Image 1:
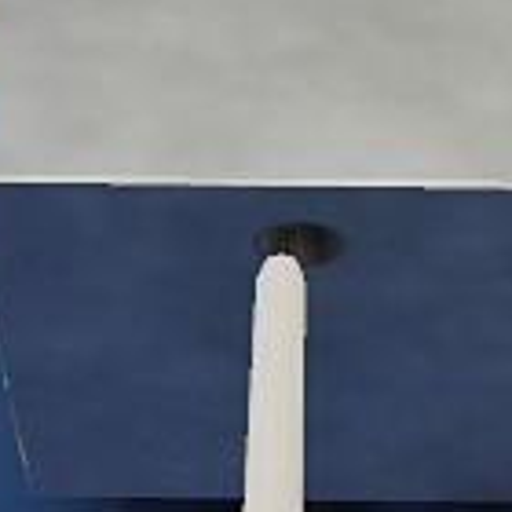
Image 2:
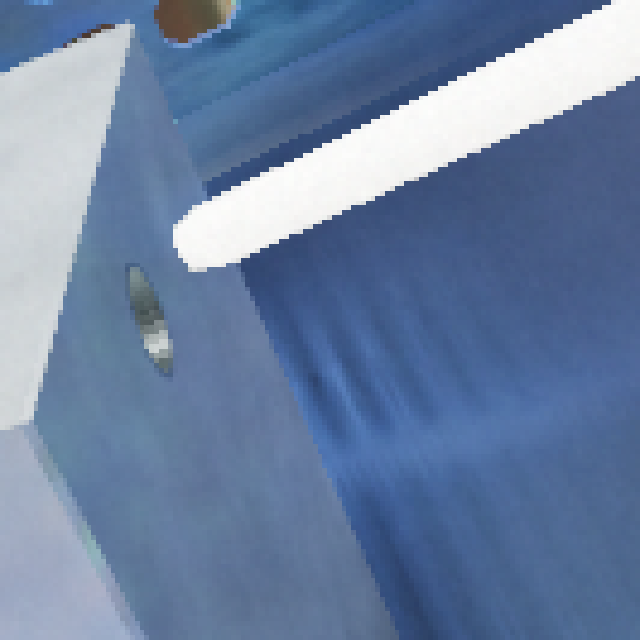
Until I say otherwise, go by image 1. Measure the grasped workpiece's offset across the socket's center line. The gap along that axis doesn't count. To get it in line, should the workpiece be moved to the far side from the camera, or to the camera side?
To the far side from the camera, 5 mm.
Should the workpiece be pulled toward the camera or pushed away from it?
pushed
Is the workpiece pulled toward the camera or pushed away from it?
pulled
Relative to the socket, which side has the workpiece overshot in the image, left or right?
Left
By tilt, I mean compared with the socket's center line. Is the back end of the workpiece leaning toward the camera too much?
Yes
